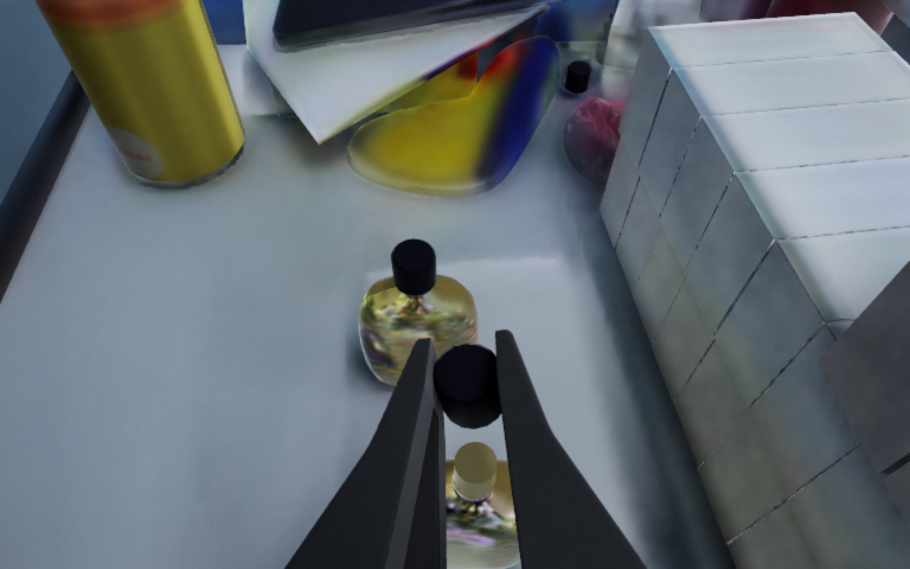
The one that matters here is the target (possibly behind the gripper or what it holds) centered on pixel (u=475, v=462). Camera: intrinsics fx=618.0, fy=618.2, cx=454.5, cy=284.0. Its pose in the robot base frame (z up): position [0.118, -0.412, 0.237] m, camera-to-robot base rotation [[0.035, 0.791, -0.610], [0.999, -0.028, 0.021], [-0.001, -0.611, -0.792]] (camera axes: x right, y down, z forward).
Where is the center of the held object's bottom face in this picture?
[474, 398]

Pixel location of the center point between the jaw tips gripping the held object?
[467, 348]

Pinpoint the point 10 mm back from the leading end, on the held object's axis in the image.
[468, 379]

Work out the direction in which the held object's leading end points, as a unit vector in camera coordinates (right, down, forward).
[0.15, 0.57, 0.81]

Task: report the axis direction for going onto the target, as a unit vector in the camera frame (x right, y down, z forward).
[0.00, 0.61, 0.79]

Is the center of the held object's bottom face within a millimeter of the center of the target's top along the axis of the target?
No

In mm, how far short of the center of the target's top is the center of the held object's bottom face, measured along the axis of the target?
29.5 mm

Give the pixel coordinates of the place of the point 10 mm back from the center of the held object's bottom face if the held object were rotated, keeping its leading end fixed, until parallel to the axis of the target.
[475, 377]

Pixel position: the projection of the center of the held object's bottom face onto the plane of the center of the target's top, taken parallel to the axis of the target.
[471, 449]

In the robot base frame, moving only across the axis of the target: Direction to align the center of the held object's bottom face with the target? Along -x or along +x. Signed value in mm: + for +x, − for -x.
3.6

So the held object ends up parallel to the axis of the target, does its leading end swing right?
No

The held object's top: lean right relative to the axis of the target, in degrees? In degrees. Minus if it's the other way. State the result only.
-8

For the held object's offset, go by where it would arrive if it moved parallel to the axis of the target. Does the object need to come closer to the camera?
Yes.

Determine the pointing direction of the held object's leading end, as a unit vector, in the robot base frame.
[-0.04, 0.15, -0.99]

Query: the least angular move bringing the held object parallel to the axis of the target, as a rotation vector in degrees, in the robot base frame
[-9, -2, 0]

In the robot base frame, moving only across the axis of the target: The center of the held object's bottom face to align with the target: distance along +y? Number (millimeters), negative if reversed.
0.9

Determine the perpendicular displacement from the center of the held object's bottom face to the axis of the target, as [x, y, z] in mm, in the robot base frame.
[3.6, 0.9, 0.0]

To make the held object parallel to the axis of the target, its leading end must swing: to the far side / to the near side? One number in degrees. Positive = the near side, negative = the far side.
3

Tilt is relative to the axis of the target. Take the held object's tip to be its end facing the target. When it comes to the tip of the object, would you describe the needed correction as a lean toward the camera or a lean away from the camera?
Toward
